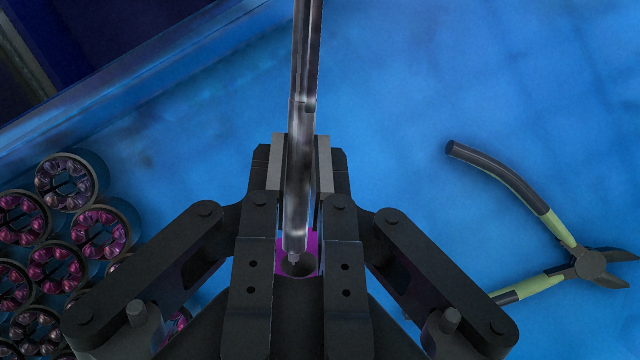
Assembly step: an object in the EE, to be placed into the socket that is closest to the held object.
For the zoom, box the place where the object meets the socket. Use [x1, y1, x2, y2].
[240, 170, 370, 300]
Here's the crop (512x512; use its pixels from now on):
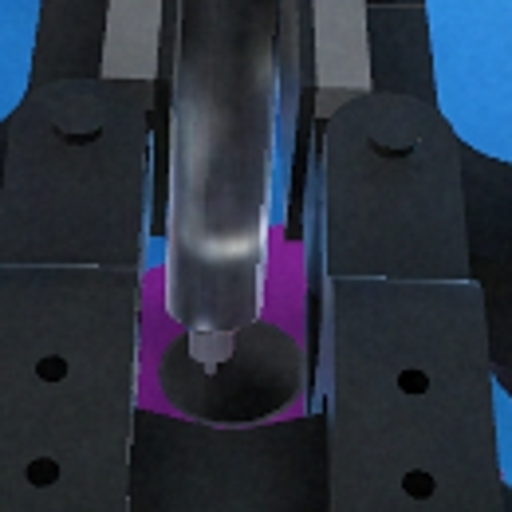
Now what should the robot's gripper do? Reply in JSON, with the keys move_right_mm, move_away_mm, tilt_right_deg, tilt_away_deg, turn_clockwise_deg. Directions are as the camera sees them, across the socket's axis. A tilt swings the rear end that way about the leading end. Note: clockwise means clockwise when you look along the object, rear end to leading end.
{"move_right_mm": 2.9, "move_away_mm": 2.1, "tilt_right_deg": -4, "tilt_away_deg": -12, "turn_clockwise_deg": 0}
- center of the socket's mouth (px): [232, 370]
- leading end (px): [209, 373]
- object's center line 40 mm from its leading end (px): [226, 83]
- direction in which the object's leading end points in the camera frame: [-0.07, 0.90, 0.42]
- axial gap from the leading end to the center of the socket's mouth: 2 mm
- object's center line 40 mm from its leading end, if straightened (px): [203, 122]
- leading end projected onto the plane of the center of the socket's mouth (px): [209, 383]
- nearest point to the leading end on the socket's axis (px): [232, 360]
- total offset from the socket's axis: 4 mm
